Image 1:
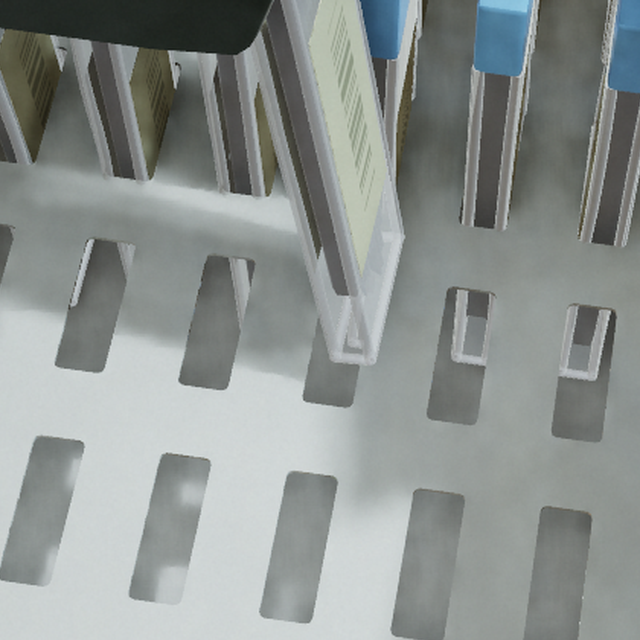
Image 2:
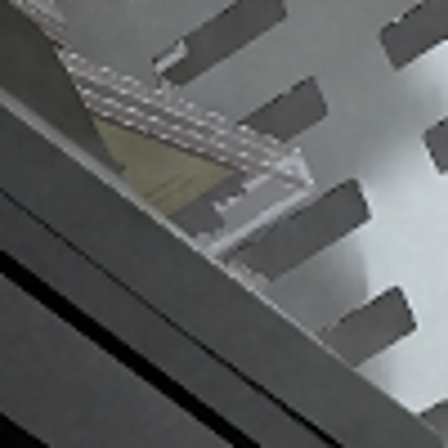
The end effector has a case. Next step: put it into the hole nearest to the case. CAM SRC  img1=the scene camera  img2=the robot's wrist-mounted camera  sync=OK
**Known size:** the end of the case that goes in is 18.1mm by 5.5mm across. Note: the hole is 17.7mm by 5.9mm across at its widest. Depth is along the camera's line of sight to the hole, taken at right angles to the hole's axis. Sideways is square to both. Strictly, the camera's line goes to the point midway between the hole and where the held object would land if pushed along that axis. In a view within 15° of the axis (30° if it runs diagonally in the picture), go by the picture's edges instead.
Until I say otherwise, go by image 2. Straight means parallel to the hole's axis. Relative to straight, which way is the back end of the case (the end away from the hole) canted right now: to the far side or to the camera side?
Camera side
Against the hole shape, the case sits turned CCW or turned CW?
CW
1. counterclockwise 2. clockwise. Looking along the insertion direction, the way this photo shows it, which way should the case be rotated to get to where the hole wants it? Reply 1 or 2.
1
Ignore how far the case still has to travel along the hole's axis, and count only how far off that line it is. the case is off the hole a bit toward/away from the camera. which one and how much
away, 3.8 mm
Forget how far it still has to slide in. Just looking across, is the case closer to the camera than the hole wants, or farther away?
farther away
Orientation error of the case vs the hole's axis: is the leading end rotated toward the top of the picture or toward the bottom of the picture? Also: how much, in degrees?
up, 6°
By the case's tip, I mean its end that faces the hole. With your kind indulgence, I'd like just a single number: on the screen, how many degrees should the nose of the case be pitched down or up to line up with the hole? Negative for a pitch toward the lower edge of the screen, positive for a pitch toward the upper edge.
-6°
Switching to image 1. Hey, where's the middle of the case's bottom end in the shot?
[368, 299]
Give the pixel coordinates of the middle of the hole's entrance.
[339, 337]
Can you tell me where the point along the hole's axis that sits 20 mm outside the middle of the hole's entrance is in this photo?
[335, 242]
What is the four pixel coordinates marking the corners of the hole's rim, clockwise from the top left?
[326, 268], [377, 275], [352, 409], [300, 402]
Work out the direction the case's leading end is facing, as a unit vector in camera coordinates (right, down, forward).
[0.08, 0.51, 0.86]
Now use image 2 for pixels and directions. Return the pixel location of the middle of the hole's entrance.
[297, 238]
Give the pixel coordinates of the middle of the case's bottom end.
[244, 212]
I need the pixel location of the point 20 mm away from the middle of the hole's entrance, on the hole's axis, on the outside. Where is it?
[197, 176]
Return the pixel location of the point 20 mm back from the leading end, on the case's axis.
[140, 175]
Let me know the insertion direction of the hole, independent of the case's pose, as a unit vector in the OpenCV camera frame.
[0.50, 0.36, 0.79]
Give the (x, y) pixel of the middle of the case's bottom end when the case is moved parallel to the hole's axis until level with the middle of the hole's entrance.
[269, 228]
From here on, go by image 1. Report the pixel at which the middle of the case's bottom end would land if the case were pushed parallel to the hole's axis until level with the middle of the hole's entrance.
[368, 322]
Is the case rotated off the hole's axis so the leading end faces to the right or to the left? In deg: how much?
right, 7°
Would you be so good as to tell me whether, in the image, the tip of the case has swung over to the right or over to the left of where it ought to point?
It has swung 7° over to the right.
